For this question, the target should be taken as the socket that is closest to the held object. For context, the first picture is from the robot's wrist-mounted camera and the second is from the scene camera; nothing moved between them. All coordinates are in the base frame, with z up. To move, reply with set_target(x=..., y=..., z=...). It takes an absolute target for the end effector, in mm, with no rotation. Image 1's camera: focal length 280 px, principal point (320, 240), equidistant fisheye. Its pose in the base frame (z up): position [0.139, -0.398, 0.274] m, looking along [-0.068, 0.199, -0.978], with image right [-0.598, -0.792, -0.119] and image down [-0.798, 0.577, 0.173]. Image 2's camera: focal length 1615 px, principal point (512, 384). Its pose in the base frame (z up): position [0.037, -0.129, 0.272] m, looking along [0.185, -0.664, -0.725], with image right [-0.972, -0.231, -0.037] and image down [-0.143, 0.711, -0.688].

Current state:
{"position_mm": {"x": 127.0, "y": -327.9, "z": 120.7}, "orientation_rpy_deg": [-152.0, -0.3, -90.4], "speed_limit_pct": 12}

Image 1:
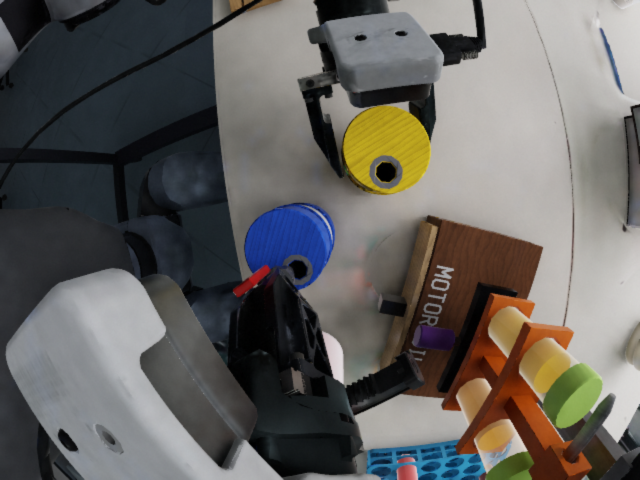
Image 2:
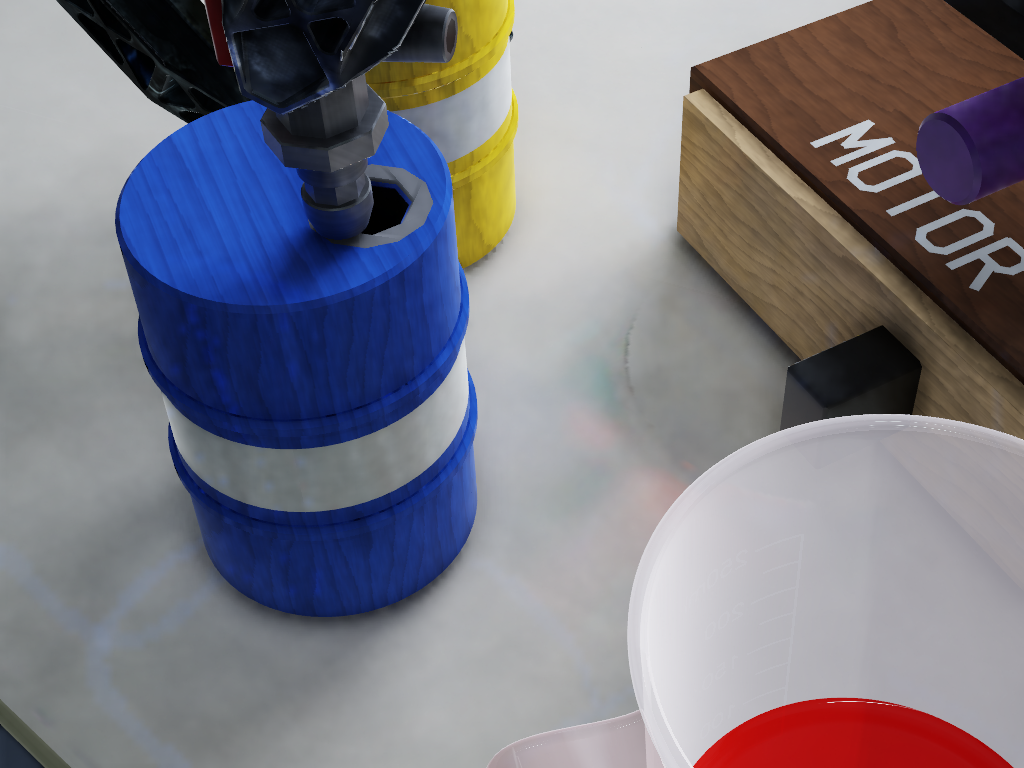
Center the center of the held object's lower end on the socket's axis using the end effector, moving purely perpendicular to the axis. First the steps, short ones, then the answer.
Now at {"x": 127.0, "y": -327.9, "z": 120.7}
Move by {"x": -2.9, "y": -6.5, "z": 0.0}
x: 127.0 - 2.9 = 124.1
y: -327.9 - 6.5 = -334.4
z: 120.7 + 0.0 = 120.7
Answer: set_target(x=124.1, y=-334.4, z=120.7)
